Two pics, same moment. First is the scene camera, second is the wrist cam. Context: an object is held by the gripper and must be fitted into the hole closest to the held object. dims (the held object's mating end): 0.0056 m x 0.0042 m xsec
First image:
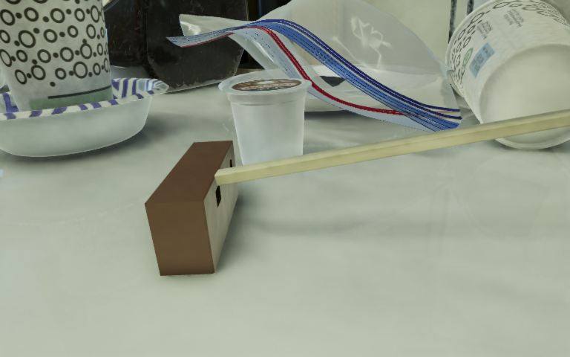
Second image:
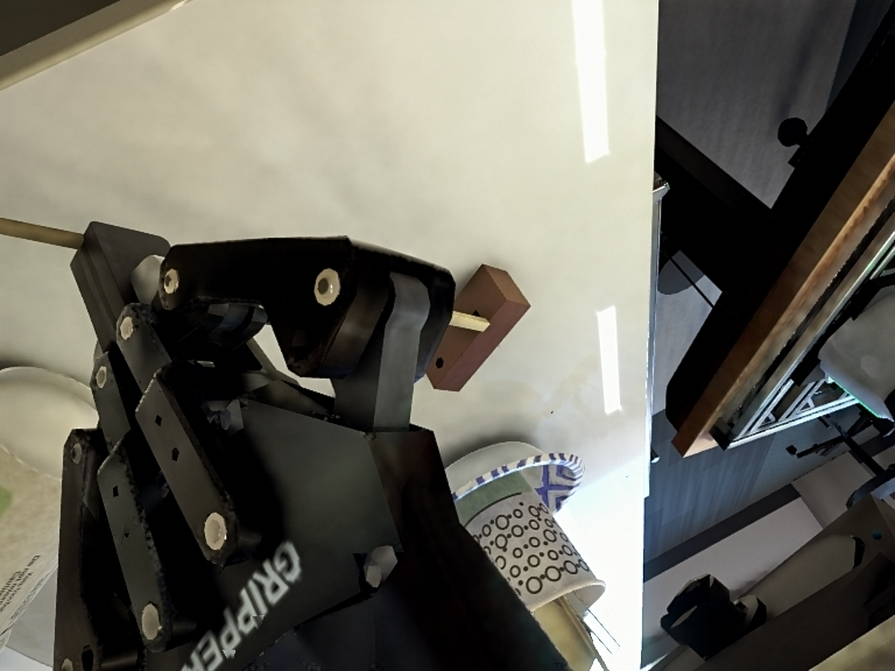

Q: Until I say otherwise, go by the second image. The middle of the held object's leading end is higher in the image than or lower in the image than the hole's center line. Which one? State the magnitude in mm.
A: Lower, 1.7 mm

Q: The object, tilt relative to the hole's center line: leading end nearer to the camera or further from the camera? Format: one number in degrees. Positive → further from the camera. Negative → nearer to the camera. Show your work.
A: Leading end at (484, 324)
50 mm back along its center line: (421, 312)
If it were straight, that would be at (405, 307)
The difference has a component of 14.1 px nearer to the camera
At about 1.38 px/mm, that's 14.1 / 1.38 = 10.2 mm
Its back end leans asin(10.2 / 50) = 12° that way, so its leading end points further from the camera
Answer: 12

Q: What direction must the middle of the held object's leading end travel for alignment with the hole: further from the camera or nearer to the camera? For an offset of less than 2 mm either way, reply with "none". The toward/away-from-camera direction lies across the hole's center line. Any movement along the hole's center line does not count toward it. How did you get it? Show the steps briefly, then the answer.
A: The second image: leading end at (484, 324), hole at (474, 319)
The first image: leading end at (218, 177), hole at (218, 195)
Let g be the gap along the axis, d the offset away from the second image's camera, and s the offset downward in the second image
s ≈ 1.7 mm
In the second image it looks -5.4 mm out along the axis: 0.73 g + 0.68 d = -5.4
In the first image it looks 0.1 mm out along the axis: 0.98 g + 0.18 d + 0.1 s = 0.1
Solving: g = 1.7 mm, d = -9.8 mm
Answer: Further

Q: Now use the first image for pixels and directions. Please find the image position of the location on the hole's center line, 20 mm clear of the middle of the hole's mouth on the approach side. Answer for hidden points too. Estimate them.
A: (271, 192)

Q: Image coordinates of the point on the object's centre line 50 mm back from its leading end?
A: (358, 153)

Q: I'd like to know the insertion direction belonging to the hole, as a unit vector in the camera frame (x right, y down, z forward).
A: [-1.00, 0.05, 0.03]

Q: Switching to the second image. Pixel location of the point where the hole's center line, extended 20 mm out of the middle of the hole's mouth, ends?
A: (445, 312)

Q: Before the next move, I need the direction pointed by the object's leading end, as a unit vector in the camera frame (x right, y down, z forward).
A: [0.60, 0.10, 0.80]

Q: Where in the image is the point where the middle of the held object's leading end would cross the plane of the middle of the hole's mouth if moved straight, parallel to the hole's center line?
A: (486, 325)

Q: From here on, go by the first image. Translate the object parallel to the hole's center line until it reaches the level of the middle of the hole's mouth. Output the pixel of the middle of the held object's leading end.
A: (213, 177)

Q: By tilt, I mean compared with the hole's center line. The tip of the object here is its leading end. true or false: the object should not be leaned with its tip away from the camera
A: true

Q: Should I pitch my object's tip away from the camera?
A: No.
